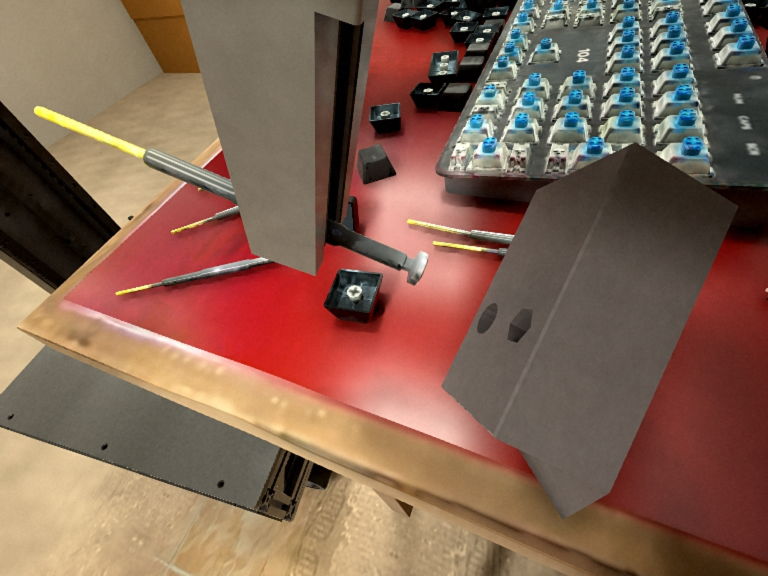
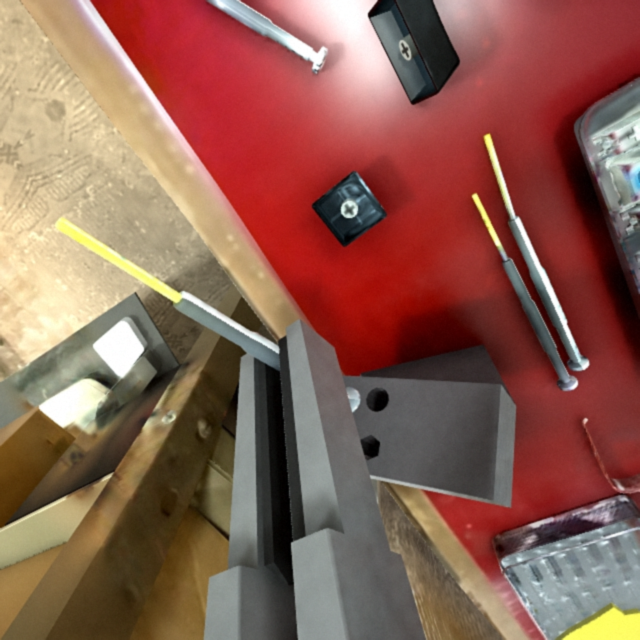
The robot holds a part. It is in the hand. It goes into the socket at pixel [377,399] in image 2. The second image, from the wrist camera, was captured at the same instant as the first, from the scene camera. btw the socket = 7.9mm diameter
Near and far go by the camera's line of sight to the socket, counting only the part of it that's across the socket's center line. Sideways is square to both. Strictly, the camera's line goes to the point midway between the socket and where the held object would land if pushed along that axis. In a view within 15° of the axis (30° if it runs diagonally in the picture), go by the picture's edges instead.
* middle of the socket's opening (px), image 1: [487, 318]
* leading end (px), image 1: [422, 270]
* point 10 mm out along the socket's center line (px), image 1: [449, 298]
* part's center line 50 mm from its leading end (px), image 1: [188, 173]
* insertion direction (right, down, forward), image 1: [0.88, 0.45, 0.12]
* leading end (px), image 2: [350, 401]
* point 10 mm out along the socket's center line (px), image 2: [362, 390]
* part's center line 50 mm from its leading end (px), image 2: [212, 317]
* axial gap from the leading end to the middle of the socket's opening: 19.3 mm
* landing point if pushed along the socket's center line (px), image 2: [379, 418]
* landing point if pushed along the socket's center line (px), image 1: [502, 312]
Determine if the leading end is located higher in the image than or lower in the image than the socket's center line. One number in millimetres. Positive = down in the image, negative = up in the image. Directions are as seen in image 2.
4.5
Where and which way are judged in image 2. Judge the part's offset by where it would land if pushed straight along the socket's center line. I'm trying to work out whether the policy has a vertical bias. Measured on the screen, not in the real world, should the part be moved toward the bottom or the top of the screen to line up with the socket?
Top
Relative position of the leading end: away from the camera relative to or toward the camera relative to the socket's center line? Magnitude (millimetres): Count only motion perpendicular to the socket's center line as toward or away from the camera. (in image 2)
toward, 4.0 mm
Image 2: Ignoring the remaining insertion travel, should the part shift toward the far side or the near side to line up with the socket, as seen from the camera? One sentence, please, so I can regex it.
It should shift toward the far side.
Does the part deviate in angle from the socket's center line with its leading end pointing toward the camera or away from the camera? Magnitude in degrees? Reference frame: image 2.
toward, 6 degrees
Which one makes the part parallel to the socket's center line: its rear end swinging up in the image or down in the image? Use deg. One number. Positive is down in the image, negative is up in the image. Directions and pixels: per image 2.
1
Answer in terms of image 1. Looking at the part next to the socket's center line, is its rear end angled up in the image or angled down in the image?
down
